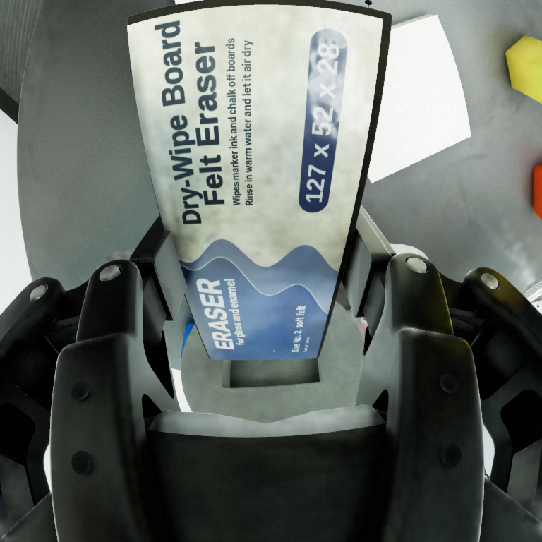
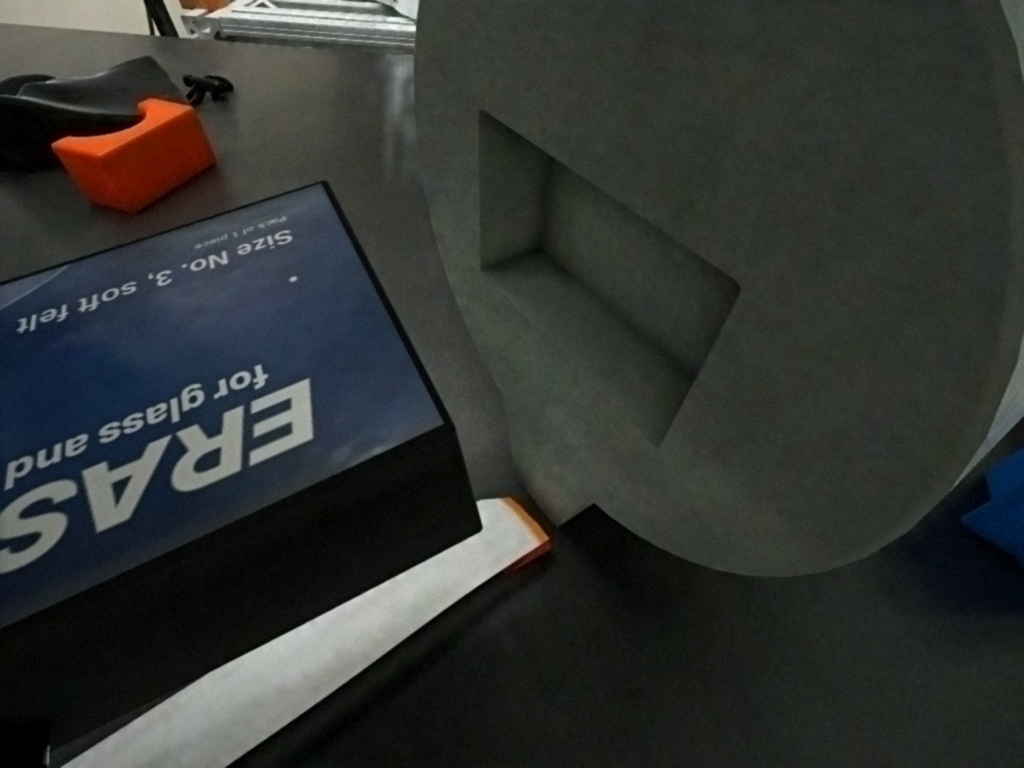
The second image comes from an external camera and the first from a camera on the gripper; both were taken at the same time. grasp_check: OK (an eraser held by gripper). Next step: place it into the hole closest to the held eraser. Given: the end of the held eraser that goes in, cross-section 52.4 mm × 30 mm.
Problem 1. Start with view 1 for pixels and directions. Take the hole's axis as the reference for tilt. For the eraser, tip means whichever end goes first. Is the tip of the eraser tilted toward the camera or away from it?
toward
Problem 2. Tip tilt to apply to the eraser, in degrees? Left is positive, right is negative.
-8°
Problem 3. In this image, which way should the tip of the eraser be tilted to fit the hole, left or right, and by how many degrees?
Right, 8 degrees
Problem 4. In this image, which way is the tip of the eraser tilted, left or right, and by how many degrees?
Left, 8 degrees
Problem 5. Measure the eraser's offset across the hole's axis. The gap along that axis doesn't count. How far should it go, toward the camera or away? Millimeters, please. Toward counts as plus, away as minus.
+1 mm
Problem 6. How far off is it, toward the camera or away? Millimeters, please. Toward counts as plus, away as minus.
-1 mm
